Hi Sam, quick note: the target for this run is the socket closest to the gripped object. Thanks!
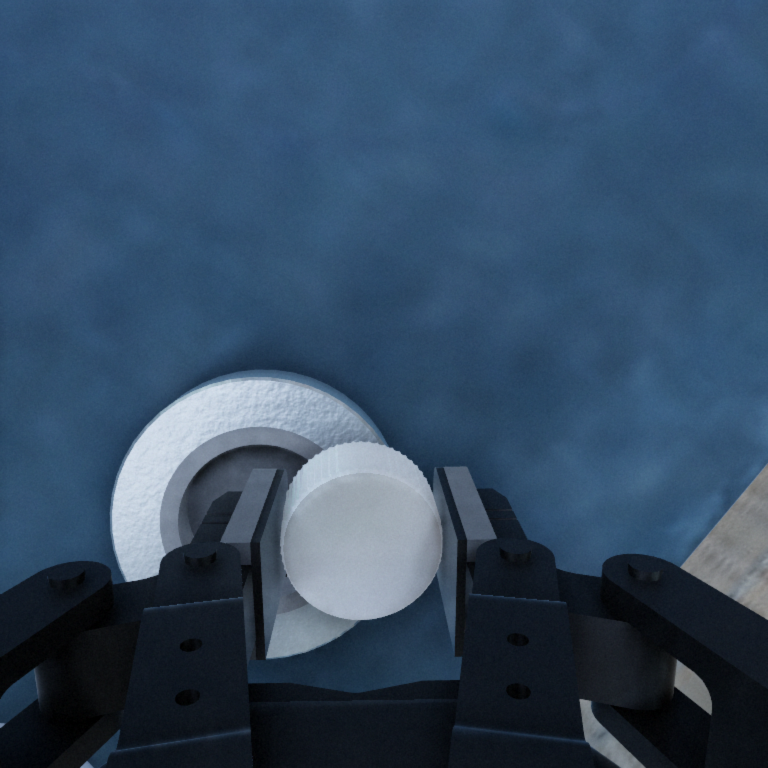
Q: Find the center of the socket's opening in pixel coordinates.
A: (260, 523)
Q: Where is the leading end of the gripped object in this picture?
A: (359, 513)
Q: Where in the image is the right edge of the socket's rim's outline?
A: (340, 529)
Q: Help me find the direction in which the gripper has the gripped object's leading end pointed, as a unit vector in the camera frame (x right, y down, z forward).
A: [-0.07, -0.21, 0.97]
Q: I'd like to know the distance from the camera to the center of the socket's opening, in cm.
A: 16.8 cm
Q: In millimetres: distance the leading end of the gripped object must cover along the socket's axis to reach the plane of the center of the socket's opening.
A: 7.3 mm
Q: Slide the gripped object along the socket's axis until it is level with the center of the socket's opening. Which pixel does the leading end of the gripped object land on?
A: (358, 502)
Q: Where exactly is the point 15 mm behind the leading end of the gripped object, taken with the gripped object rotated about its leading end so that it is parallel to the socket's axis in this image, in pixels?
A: (362, 537)
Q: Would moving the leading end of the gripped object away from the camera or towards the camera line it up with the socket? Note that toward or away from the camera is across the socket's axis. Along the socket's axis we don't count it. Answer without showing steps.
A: Away
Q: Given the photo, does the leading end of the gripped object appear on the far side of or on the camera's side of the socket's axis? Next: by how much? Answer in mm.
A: Camera's side, 6.7 mm
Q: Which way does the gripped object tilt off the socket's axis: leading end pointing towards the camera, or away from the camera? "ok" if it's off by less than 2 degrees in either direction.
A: Towards
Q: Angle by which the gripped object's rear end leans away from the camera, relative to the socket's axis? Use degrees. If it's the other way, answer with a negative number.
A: 4
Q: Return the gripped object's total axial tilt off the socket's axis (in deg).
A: 4 degrees
